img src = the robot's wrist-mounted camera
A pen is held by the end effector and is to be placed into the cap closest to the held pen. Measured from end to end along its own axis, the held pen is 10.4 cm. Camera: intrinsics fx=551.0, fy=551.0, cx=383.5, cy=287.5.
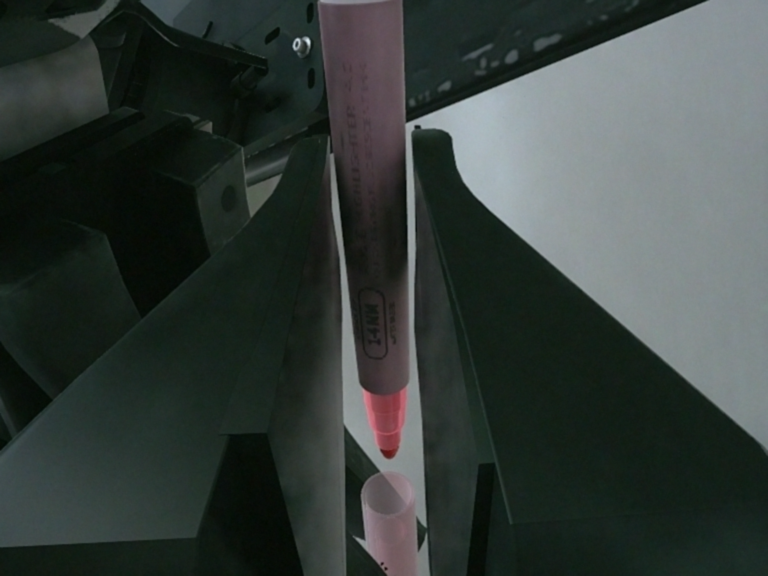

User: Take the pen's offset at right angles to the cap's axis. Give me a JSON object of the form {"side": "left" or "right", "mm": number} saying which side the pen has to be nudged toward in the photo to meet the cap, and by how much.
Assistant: {"side": "left", "mm": 0.7}
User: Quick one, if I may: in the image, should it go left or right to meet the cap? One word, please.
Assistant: left
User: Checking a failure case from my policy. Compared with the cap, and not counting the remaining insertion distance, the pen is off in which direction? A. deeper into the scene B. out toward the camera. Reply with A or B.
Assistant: A
